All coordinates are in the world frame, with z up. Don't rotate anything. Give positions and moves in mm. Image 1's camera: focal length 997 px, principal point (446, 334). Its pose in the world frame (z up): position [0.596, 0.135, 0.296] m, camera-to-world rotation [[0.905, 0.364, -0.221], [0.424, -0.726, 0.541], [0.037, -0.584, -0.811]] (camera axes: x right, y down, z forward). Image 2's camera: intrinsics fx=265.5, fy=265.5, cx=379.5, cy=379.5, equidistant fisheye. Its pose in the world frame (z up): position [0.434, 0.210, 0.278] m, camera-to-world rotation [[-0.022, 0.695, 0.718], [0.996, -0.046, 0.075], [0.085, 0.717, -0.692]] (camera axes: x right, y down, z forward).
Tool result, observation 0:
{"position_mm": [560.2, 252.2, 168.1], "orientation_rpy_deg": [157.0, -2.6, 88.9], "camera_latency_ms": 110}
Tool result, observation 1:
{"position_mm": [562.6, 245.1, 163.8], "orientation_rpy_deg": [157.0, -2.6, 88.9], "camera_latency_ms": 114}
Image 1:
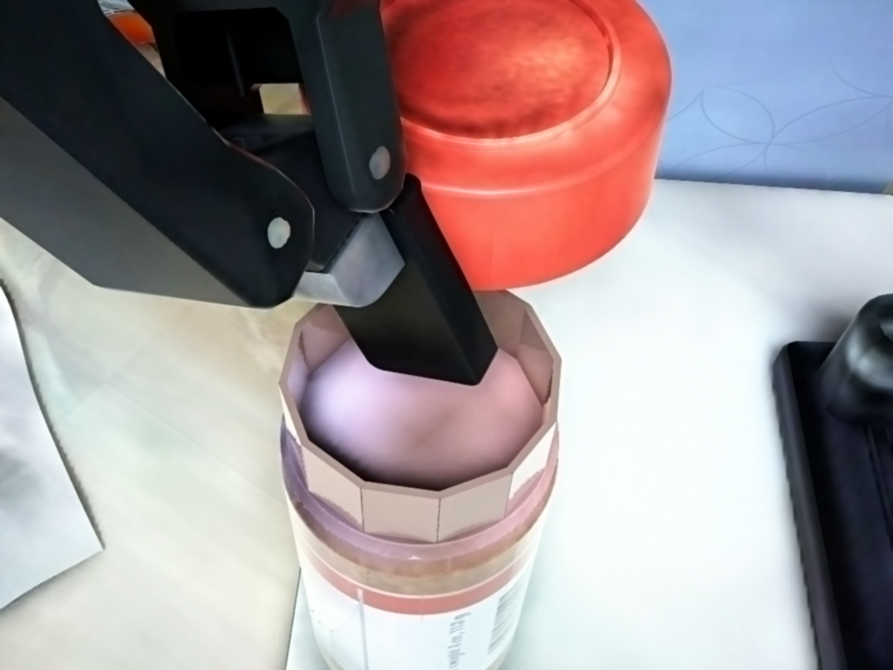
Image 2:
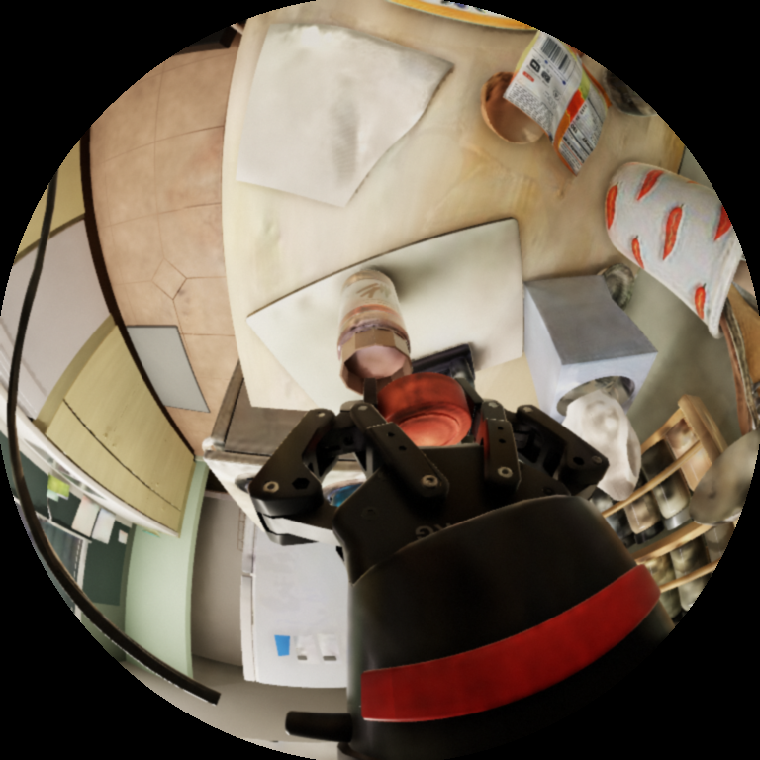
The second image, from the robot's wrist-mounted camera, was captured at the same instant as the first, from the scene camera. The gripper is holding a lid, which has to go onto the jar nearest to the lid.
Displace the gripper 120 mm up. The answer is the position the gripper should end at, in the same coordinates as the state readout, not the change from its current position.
[562.6, 245.1, 283.8]
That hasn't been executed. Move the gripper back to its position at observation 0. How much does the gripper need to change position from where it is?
[-2.4, 7.1, 4.3]
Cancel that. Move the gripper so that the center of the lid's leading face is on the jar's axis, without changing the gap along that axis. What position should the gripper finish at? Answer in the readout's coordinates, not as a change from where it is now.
[564.0, 222.2, 163.8]
